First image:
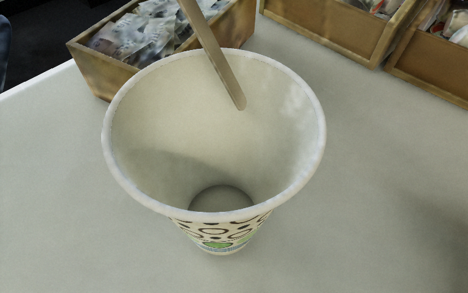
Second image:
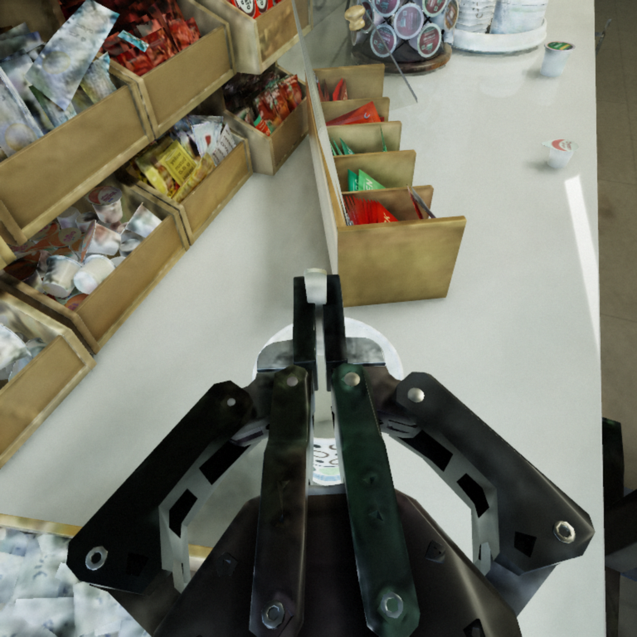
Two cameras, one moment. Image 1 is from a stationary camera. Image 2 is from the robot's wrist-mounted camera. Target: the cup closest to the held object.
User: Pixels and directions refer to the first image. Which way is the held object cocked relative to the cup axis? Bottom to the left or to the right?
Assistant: right
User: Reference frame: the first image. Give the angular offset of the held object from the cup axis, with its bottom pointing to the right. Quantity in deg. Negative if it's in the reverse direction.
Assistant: 25
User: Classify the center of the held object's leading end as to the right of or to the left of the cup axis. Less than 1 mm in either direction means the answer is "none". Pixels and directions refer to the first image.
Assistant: right
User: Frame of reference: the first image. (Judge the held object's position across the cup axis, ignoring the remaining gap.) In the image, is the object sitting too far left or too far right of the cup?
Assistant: Right
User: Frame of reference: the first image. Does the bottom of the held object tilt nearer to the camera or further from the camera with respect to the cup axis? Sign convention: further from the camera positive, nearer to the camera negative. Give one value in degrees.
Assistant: -9
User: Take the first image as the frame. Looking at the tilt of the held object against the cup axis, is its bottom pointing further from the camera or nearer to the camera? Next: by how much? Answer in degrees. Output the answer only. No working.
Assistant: 9° nearer
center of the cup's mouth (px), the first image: [215, 113]
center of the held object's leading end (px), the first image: [244, 108]
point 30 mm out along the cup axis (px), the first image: [211, 46]
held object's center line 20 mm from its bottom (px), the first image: [221, 65]
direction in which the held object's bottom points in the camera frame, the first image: [0.41, 0.64, 0.65]
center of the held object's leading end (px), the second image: [320, 354]
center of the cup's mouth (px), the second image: [327, 371]
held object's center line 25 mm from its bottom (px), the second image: [319, 346]
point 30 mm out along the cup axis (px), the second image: [326, 339]
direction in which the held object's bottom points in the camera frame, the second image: [0.01, 0.24, 0.97]
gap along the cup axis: 3 mm
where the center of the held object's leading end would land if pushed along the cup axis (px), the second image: [320, 357]
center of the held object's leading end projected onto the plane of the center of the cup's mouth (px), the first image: [243, 113]
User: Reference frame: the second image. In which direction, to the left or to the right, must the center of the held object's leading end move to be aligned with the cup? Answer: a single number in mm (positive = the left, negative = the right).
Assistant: -4
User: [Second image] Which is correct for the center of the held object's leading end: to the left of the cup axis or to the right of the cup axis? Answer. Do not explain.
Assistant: left
